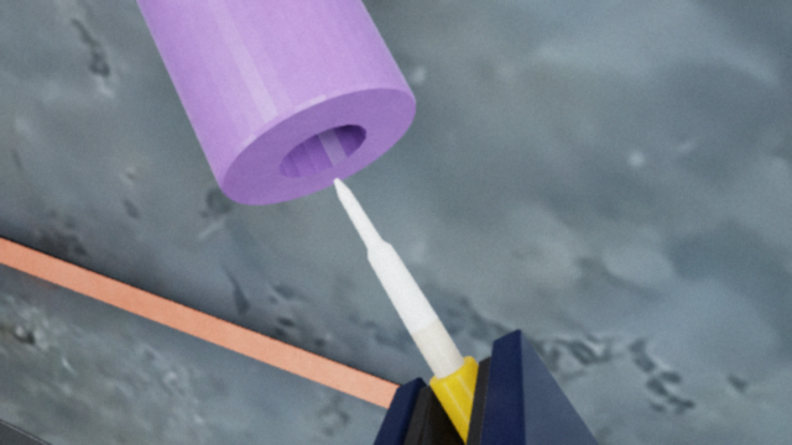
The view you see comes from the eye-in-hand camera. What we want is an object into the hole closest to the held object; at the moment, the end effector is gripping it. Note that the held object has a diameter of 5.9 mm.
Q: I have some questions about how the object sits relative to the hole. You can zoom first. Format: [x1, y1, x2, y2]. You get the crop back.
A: [180, 50, 540, 410]
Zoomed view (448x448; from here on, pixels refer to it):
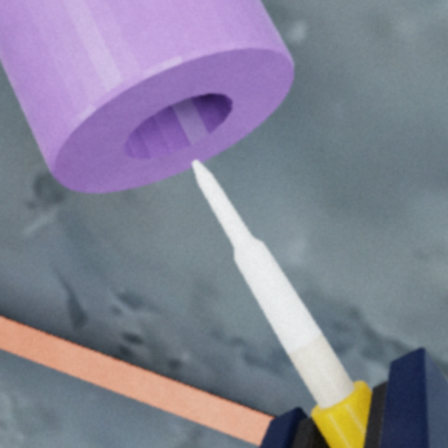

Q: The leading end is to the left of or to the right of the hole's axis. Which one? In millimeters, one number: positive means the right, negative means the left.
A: -0.1

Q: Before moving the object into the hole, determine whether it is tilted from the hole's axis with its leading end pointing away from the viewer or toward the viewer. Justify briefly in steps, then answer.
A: If it were straight, the object would be seen about 71° from end-on
It's seen about 82° from end-on
Its back end leans 82 - 71 = 11° away from the viewer, so its leading end points toward the viewer
So: Toward

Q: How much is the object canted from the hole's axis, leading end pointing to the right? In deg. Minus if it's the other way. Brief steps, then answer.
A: Leading end at x=194, y=161
20 mm back along its center line: x=304, y=342
If it were straight, that would be at x=290, y=352
The difference has a component of 17.5 px to the right
At about 10.96 px/mm, that's 17.5 / 10.96 = 1.6 mm
Its back end leans asin(1.6 / 20) = 5° that way, so its leading end points to the left
So: -5

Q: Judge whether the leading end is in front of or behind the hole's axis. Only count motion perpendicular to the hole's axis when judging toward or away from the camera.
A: In front

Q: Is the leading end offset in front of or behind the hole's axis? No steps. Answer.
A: In front
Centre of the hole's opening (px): x=179, y=127
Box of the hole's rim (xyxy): [123, 93, 232, 159]
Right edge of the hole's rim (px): x=232, y=101
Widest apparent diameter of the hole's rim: 118 px
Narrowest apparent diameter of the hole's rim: 44 px
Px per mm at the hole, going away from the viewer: 3.7
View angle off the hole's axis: 68 degrees
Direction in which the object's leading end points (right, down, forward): [-0.52, -0.86, 0.03]
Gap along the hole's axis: 5.0 mm
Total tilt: 11 degrees
